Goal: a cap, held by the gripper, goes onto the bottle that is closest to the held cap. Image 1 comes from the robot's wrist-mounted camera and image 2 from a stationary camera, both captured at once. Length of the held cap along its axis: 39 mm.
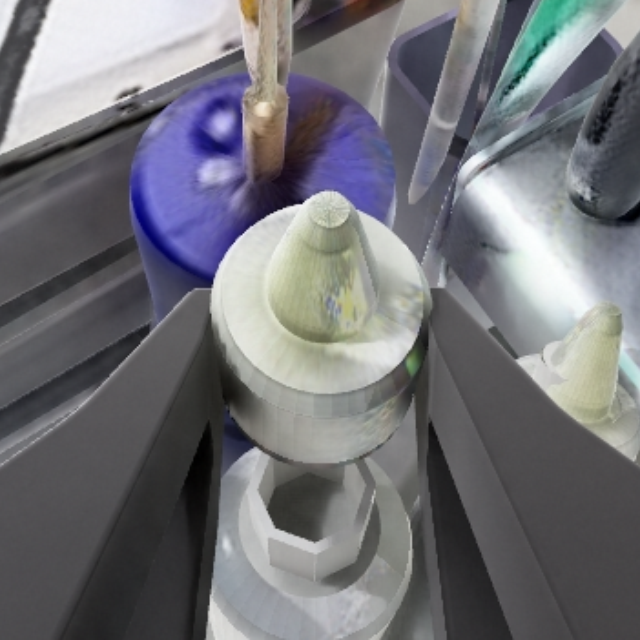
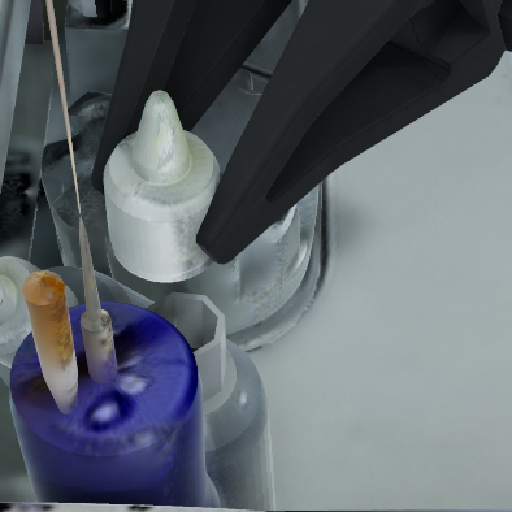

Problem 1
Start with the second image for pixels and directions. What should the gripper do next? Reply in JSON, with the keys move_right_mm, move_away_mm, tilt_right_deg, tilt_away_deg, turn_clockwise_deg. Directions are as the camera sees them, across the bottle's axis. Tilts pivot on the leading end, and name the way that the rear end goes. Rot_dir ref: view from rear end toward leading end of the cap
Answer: {"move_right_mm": 2.4, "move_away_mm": 2.9, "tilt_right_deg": -1, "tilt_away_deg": -1, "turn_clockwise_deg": 0}
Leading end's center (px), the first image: (315, 373)
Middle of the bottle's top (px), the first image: (311, 487)
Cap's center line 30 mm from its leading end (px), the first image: (318, 253)
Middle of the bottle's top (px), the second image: (183, 324)
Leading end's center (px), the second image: (167, 237)
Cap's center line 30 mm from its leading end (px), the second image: (162, 135)
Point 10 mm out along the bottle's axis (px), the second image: (182, 296)
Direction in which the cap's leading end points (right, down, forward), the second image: [-0.07, 0.61, 0.79]
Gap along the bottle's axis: 33.2 mm
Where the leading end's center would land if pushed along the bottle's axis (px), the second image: (173, 336)
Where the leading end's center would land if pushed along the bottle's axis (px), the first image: (312, 461)

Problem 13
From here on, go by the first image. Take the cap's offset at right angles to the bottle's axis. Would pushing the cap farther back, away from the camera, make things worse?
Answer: Yes

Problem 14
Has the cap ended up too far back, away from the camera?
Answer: Yes
